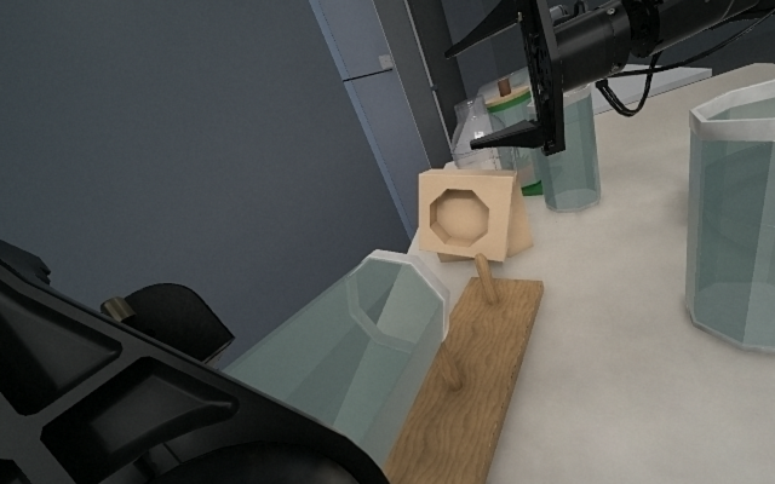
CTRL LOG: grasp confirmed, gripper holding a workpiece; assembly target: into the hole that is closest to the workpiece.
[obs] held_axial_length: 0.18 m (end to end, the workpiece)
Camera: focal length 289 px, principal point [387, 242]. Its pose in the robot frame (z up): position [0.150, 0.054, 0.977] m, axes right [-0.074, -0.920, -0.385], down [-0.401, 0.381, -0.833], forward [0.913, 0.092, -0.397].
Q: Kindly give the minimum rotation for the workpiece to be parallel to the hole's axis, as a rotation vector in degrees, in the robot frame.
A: [0, 1, 1]

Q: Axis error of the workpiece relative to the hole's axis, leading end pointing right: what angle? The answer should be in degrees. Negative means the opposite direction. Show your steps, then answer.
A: Leading end at [398, 299]
50 mm back along its center line: [364, 341]
If it were straight, that would be at [364, 340]
The difference has a component of 0.4 px left
At about 1.49 px/mm, that's 0.4 / 1.49 = 0.3 mm
Its rear end leans asin(0.3 / 50) = 0° that way
Answer: 0

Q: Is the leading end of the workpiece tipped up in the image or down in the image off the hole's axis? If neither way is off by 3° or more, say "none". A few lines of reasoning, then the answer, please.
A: Leading end at [398, 299]
50 mm back along its center line: [364, 341]
If it were straight, that would be at [364, 340]
The difference has a component of 0.9 px down in the image
At about 1.29 px/mm, that's 0.9 / 1.29 = 0.7 mm
Its rear end leans asin(0.7 / 50) = 1° that way, so its leading end points up in the image
Answer: none

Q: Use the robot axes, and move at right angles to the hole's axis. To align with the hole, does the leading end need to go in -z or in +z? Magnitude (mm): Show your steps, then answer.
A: Move right ≈ -6.3 mm, along [-0.51, -0.80, -0.32]
Move down in the image ≈ -4.7 mm, along [-0.03, 0.39, -0.92]
z: -6.3 × -0.32 + -4.7 × -0.92 = 6.3 mm
Answer: 6.3 mm +z

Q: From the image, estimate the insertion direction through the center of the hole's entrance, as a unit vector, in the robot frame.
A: [0.86, -0.46, -0.22]

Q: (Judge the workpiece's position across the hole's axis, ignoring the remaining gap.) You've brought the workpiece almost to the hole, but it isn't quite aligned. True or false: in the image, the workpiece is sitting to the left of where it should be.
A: False

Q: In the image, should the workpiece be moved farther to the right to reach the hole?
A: No

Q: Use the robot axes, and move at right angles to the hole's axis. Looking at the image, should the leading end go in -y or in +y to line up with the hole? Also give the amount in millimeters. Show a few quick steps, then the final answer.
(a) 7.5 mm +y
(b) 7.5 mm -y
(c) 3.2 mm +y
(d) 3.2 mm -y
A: Move right ≈ -6.3 mm, along [-0.51, -0.80, -0.32]
Move down in the image ≈ -4.7 mm, along [-0.03, 0.39, -0.92]
y: -6.3 × -0.8 + -4.7 × 0.39 = 3.2 mm
Answer: c

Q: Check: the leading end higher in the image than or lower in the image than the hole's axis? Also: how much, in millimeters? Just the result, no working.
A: 4.7 mm lower
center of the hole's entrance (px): [457, 218]

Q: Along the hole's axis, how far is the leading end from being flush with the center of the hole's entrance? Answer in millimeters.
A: Can't tell exactly from this far: about 187 to 228 mm. A closer look would settle it.
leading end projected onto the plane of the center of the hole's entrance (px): [461, 222]
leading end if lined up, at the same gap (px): [391, 292]
